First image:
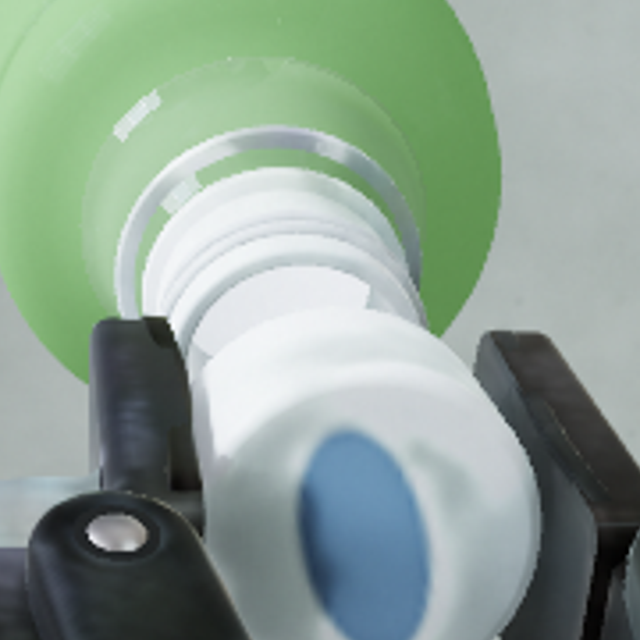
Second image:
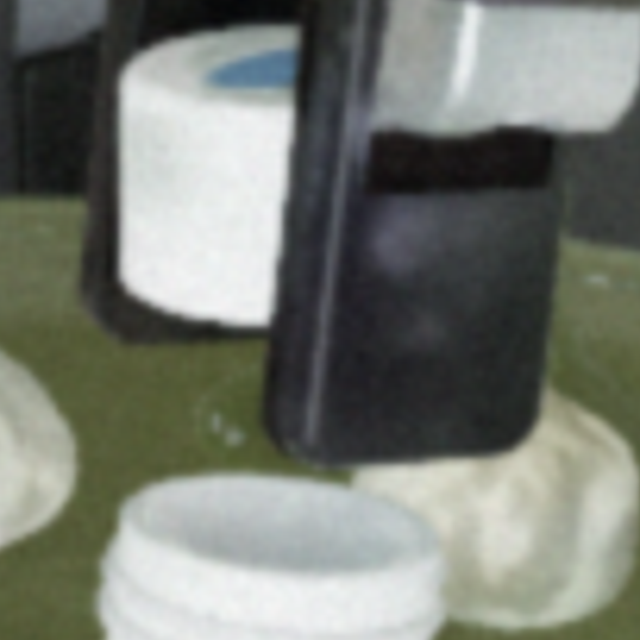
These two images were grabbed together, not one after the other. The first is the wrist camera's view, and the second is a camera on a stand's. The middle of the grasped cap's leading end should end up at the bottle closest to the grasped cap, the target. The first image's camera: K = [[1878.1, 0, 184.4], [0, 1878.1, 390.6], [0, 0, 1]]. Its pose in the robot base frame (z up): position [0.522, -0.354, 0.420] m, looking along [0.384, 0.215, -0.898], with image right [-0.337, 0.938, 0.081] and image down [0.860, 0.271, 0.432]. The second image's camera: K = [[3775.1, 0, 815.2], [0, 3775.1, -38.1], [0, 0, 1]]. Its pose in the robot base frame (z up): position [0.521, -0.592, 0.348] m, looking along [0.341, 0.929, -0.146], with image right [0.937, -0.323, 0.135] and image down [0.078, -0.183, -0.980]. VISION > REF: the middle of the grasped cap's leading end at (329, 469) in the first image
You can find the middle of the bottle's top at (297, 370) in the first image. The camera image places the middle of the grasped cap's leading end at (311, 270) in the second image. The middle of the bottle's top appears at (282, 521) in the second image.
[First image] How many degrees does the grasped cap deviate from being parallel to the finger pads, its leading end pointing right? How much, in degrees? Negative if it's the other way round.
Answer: 0
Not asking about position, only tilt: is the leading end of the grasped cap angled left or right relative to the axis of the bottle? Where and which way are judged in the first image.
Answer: Left
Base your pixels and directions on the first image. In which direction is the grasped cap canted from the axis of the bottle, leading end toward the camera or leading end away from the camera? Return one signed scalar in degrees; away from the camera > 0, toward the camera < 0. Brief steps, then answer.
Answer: If it were straight, the grasped cap would be seen about 29° from end-on
It's seen about 23° from end-on
Its tail end leans 29 - 23 = 6° toward the camera, so its leading end points away from the camera
Final answer: 6
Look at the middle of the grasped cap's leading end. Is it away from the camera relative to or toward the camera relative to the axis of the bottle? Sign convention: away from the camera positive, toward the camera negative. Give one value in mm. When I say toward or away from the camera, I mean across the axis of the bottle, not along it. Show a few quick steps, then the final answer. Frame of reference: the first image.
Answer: The first image: leading end at (329, 469), bottle at (297, 370)
The second image: leading end at (311, 270), bottle at (282, 521)
Let g be the gap along the axis, d the offset away from the first image's camera, and s the offset to the right in the first image
s ≈ 0.0 mm
In the first image it looks 9.1 mm out along the axis: 0.44 g + 0.9 d = 9.1
In the second image it looks 19.9 mm out along the axis: 0.95 g + 0.23 d + 0.19 s = 19.9
Solving: g = 21.0 mm, d = -0.1 mm
Final answer: -0.1
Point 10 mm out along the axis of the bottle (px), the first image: (312, 416)
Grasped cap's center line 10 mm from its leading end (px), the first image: (349, 511)
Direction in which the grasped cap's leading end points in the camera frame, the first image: [-0.10, -0.32, 0.94]
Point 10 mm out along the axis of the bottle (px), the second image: (296, 401)
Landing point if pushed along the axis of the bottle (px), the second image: (281, 521)
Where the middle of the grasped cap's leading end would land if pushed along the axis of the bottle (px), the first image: (297, 369)
